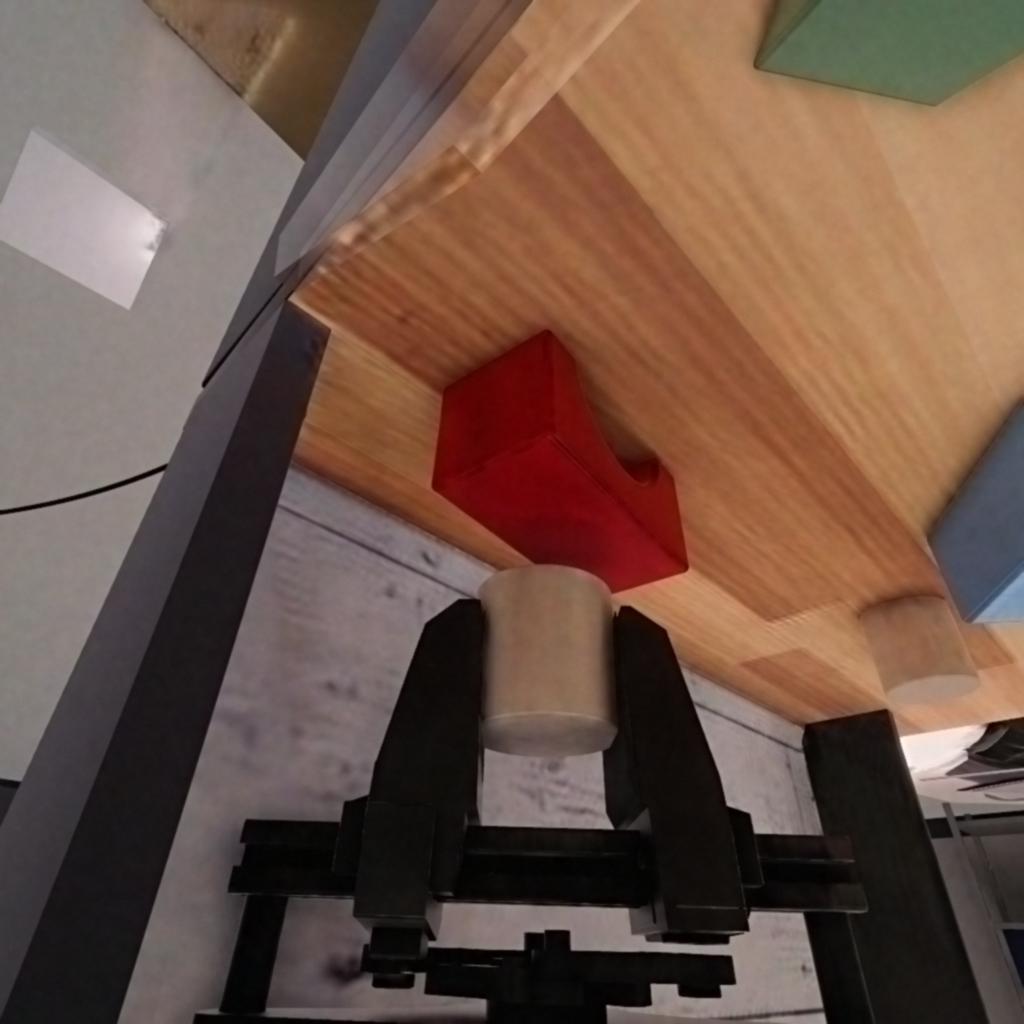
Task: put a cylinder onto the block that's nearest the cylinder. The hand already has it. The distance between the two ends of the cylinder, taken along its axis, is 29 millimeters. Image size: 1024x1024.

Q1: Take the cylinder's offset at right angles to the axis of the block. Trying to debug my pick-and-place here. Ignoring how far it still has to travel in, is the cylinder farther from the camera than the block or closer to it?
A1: Farther
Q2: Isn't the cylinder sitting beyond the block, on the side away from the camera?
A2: Yes
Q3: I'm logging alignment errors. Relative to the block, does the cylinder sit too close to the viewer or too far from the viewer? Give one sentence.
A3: It sits too far from the viewer.
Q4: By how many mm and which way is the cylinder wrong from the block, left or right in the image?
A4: 6.3 mm left
